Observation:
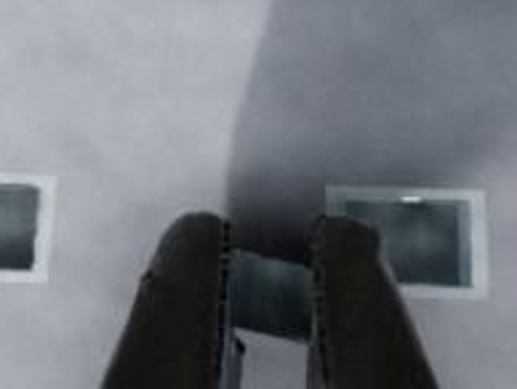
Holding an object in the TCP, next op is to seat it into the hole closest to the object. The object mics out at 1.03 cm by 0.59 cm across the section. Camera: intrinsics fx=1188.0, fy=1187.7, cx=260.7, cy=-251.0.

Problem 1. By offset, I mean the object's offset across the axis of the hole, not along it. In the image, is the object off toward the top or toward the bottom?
Bottom
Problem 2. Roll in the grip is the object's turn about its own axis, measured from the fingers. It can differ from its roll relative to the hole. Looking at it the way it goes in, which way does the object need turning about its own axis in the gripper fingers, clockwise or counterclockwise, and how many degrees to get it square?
11° counterclockwise
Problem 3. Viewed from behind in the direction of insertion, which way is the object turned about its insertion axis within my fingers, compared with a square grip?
Clockwise
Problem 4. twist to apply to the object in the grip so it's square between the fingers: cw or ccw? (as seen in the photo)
ccw
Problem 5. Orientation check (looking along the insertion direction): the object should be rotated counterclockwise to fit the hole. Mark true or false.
True
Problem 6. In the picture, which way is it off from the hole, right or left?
left
